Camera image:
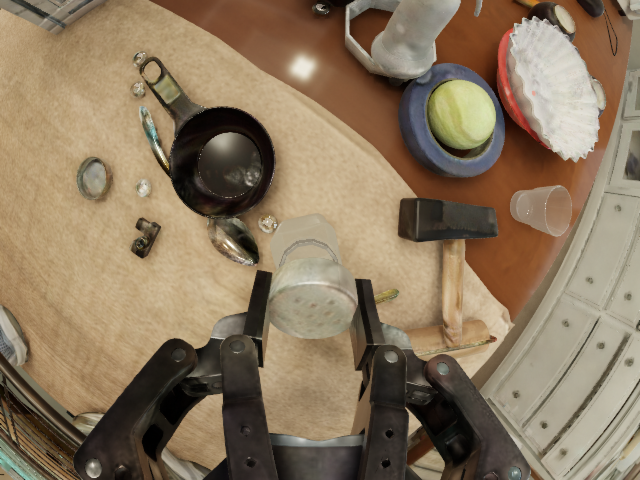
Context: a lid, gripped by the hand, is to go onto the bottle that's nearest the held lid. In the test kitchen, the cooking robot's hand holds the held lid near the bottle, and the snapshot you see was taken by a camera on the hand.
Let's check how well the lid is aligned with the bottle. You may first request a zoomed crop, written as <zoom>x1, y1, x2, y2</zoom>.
<zoom>210, 170, 390, 350</zoom>
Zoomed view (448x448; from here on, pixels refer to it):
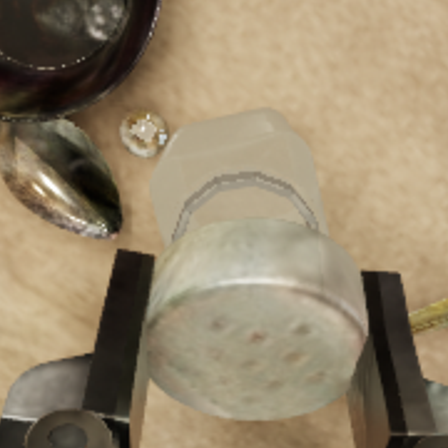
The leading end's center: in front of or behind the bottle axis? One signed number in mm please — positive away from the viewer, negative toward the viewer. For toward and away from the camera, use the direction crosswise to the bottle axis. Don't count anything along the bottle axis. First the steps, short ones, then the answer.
Leading end at (254,295), bottle at (247,252)
Gap along the axis ≈ 32.2 mm
Pushed straight on, it lands at (246,245)
Its miss has a component of 6.4 px toward the viewer
Scale that way ≈ 4.12 px/mm
Offset = 6.4 / 4.12 = 1.6 mm
So: -1.6
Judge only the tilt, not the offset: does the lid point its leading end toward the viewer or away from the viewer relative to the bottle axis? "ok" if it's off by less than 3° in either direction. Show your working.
If it were straight, the lid would be seen about 21° from end-on
It's seen about 46° from end-on
Its back end leans 46 - 21 = 25° away from the viewer, so its leading end points toward the viewer
So: toward
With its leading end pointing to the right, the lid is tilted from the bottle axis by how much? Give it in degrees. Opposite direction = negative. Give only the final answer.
6
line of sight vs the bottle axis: 18°
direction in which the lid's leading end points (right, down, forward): [-0.02, -0.59, 0.80]
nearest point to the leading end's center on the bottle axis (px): (254,303)
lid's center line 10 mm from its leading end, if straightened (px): (257,316)
